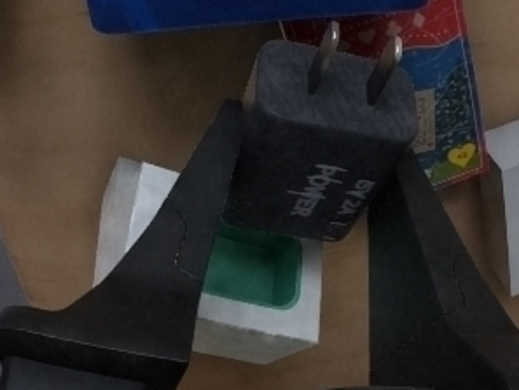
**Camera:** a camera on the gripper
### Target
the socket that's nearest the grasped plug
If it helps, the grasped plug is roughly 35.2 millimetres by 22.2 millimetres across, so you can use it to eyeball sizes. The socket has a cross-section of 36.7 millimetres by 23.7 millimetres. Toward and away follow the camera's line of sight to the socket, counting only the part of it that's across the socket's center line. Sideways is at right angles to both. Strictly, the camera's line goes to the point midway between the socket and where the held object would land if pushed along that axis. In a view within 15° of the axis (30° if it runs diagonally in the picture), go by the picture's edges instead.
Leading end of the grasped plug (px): [283, 200]
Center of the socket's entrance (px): [238, 257]
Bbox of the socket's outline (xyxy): [174, 207, 298, 305]
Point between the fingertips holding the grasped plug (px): [304, 126]
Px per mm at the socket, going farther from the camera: 3.1
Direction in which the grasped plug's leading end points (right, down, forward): [-0.27, 0.65, 0.71]
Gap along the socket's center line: 24 mm
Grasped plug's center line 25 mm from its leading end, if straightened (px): [331, 158]
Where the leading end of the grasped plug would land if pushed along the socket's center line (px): [247, 231]
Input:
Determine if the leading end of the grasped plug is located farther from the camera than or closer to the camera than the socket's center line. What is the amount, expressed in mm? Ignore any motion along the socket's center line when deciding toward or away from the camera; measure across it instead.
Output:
8 mm farther
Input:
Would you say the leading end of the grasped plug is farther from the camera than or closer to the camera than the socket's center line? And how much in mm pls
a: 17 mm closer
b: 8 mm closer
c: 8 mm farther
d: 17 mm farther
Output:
c
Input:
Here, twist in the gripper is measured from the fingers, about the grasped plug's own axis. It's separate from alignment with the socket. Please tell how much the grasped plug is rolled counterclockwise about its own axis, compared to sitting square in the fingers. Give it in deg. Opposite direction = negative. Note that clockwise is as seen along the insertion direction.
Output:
1
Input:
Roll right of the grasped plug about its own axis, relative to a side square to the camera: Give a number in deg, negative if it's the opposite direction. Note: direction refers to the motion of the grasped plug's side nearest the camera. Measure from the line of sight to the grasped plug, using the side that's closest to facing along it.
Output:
21
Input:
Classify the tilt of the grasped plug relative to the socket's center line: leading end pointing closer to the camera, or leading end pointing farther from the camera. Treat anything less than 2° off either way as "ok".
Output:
Farther
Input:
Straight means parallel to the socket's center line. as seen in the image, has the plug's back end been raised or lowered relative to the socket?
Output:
it's been raised.
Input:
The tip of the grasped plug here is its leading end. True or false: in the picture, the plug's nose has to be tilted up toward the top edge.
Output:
True
